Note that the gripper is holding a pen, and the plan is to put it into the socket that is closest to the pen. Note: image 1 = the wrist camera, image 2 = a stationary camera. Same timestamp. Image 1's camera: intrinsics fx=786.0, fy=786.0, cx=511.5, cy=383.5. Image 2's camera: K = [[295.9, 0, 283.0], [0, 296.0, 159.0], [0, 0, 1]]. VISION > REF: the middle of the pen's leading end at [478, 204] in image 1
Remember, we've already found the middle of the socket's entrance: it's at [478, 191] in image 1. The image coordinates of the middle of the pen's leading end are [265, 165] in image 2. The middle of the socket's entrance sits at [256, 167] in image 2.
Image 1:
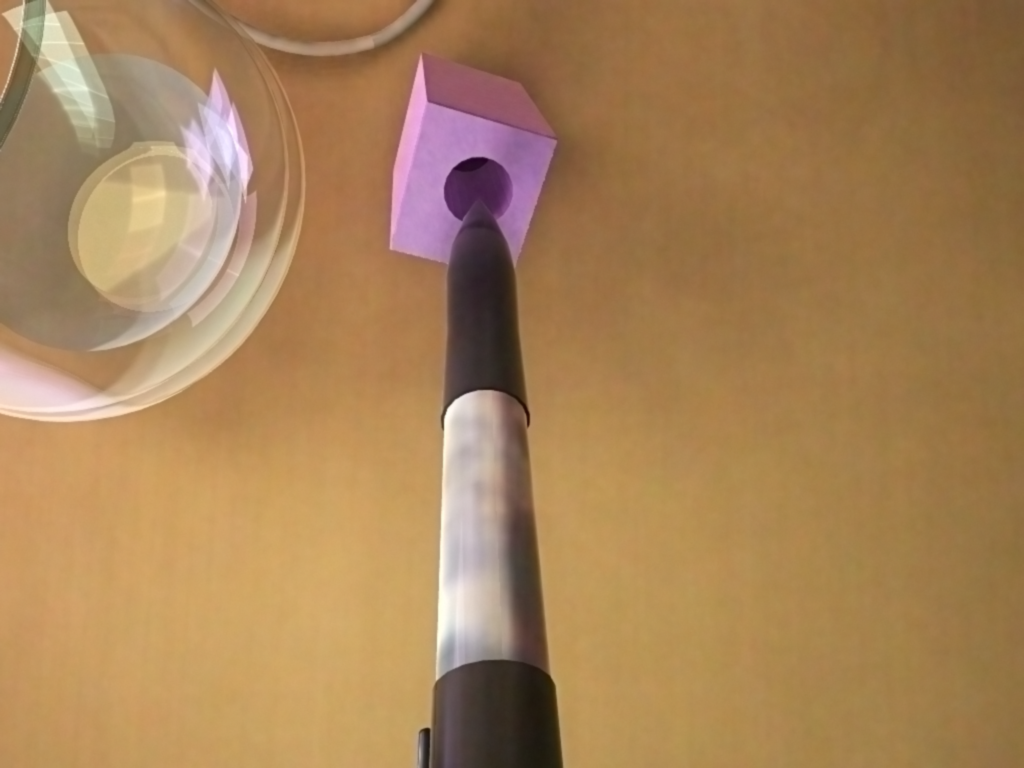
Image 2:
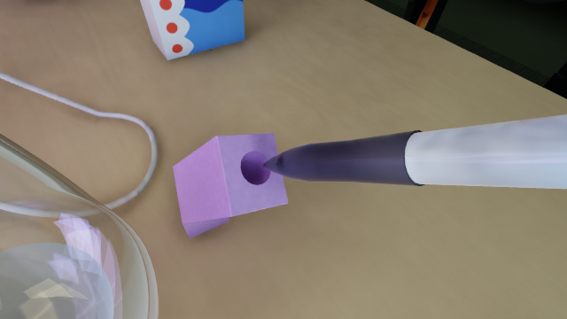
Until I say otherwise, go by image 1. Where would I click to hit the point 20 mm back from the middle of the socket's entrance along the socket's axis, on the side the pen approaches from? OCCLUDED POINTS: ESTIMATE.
[489, 233]
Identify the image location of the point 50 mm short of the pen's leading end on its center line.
[486, 417]
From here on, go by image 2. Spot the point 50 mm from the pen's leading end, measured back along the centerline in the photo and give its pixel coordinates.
[417, 157]
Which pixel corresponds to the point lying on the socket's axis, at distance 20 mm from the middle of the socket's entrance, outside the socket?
[292, 154]
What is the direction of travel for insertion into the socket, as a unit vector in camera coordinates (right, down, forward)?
[-0.57, 0.21, 0.79]
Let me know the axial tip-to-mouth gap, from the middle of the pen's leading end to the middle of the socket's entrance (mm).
6.2 mm
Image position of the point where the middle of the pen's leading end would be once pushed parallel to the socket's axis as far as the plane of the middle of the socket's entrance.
[255, 168]
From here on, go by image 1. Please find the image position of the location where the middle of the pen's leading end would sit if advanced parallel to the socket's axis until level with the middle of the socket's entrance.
[475, 192]
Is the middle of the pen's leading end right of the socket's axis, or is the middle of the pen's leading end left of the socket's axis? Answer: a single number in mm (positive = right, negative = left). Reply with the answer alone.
-0.5
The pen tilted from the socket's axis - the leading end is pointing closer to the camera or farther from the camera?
closer
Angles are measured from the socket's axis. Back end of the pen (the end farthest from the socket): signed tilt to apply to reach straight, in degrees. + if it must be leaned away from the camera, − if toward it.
-8°
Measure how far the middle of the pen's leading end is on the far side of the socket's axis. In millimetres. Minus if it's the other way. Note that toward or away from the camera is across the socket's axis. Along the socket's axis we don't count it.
0.0
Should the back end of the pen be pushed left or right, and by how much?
Right, 6°
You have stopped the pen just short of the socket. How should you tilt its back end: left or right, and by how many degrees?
Right, 6°
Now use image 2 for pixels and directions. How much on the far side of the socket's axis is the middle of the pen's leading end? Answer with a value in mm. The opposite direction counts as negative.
-0.4
